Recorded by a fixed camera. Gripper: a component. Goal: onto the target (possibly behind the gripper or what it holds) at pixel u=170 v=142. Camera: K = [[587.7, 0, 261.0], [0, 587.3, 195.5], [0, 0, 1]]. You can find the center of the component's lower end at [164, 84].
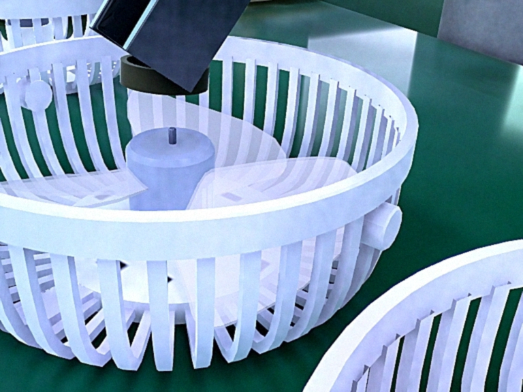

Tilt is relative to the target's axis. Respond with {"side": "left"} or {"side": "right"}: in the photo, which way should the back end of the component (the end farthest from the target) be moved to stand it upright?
{"side": "left"}

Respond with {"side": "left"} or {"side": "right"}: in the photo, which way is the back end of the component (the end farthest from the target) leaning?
{"side": "right"}

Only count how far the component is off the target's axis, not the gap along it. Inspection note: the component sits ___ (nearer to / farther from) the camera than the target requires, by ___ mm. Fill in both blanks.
Farther from, 2 mm

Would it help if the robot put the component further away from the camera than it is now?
No

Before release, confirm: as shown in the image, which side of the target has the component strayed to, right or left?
Left

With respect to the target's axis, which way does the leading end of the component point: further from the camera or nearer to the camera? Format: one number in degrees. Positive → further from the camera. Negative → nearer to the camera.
-5.9

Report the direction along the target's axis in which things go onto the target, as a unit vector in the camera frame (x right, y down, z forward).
[-0.05, 0.87, 0.49]

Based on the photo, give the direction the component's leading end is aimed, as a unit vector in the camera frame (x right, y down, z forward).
[-0.11, 0.92, 0.38]

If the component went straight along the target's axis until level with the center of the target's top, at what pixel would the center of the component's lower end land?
[166, 140]

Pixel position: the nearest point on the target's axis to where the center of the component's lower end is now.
[168, 86]
